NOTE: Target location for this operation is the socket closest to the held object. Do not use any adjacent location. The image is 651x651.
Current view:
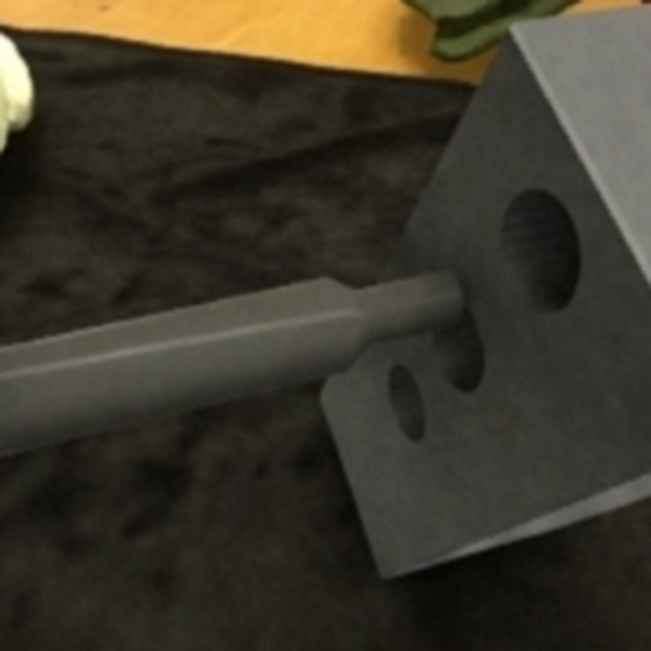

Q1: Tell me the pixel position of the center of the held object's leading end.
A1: (449, 298)
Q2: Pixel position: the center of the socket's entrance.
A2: (456, 345)
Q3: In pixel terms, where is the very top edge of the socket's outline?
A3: (446, 296)
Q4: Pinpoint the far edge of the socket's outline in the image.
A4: (434, 348)
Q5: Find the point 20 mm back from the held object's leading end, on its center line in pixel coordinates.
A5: (270, 339)
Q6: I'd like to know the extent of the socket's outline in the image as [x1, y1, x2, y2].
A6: [432, 296, 484, 393]
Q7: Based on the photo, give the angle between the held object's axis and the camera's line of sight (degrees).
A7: 63 deg
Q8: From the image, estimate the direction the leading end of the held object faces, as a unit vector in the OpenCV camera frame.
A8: [0.96, -0.23, 0.17]
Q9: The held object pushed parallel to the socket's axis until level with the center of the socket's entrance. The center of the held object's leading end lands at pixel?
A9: (462, 295)
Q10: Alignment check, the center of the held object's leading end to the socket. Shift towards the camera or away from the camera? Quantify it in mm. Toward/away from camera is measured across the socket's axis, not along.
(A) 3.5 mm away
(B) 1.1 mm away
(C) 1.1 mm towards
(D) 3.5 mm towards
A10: A
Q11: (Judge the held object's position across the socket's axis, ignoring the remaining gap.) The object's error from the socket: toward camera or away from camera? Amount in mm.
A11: Toward camera, 3.5 mm.
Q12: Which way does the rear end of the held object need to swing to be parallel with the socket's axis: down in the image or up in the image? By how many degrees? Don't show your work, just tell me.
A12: 0 deg
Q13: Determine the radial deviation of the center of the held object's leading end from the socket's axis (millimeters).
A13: 6.2 mm
